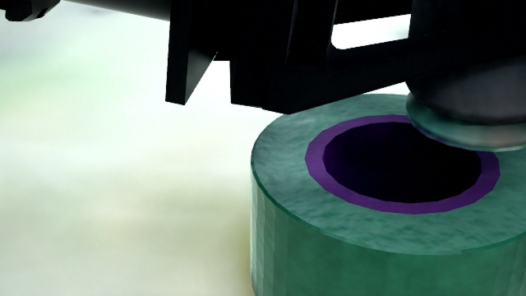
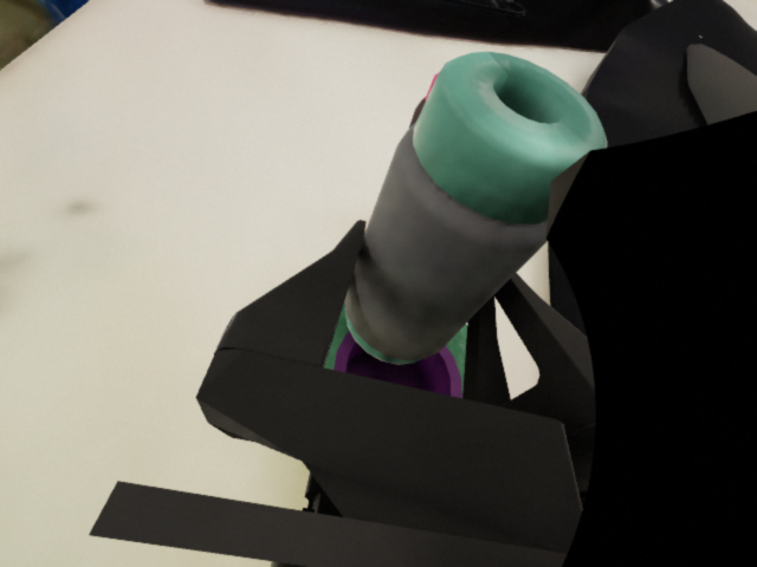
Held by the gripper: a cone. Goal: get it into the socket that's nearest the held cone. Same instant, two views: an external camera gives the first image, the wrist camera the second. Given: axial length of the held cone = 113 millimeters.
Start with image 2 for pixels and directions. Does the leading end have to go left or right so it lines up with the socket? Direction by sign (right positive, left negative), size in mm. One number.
6.2

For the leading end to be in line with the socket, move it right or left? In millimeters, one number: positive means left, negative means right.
-6.2

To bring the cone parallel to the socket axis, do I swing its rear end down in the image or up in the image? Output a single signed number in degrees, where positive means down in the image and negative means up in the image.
-1

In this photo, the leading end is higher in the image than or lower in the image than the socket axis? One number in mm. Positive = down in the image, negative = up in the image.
-25.0
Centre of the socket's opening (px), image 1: [401, 158]
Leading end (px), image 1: [479, 115]
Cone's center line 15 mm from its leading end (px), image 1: [485, 74]
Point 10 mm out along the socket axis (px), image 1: [404, 133]
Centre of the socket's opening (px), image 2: [399, 375]
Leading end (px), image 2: [393, 315]
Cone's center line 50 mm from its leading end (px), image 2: [427, 259]
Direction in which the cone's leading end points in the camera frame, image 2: [-0.21, 0.49, 0.84]
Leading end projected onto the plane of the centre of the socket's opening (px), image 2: [386, 327]
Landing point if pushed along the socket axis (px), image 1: [472, 152]

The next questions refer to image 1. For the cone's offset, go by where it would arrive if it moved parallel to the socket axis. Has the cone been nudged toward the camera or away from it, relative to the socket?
Away from it
